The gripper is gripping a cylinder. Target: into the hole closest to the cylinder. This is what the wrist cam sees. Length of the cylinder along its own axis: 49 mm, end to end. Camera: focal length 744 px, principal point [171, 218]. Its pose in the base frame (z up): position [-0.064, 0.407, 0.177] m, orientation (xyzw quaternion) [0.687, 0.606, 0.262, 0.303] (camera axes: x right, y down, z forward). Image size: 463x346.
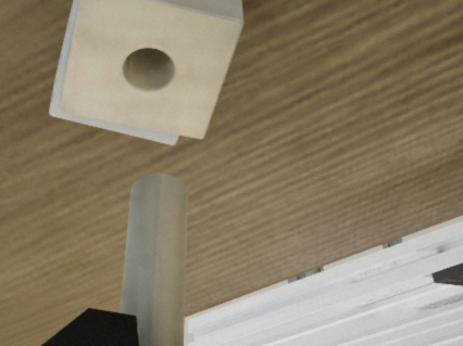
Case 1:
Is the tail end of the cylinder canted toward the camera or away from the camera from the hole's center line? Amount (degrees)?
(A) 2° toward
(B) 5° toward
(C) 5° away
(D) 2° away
C
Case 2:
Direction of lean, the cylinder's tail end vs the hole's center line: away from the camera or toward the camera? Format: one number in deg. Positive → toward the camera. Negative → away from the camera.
-5
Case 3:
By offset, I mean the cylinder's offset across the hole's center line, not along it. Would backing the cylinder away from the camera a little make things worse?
No
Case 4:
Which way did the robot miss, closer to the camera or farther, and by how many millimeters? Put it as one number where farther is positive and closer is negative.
-3 mm
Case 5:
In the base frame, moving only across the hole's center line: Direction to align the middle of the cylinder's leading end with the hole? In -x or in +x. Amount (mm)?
3 mm +x
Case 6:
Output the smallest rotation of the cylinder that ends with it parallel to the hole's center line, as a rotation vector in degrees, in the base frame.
[-2, -5, 0]
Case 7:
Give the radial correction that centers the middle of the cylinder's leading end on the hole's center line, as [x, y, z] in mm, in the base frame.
[2.9, -3.1, 0.0]
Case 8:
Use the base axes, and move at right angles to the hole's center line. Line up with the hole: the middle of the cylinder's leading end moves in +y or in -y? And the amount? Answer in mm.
3 mm -y
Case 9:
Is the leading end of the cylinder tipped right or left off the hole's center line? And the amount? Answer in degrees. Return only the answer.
1° right
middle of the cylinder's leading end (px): [159, 191]
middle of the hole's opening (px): [148, 70]
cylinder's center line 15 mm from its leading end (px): [154, 273]
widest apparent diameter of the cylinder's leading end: 57 px
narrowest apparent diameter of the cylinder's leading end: 36 px
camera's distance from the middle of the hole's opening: 14.3 cm
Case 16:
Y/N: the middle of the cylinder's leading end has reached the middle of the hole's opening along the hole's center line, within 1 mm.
no
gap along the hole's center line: 35 mm
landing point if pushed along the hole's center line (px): [163, 56]
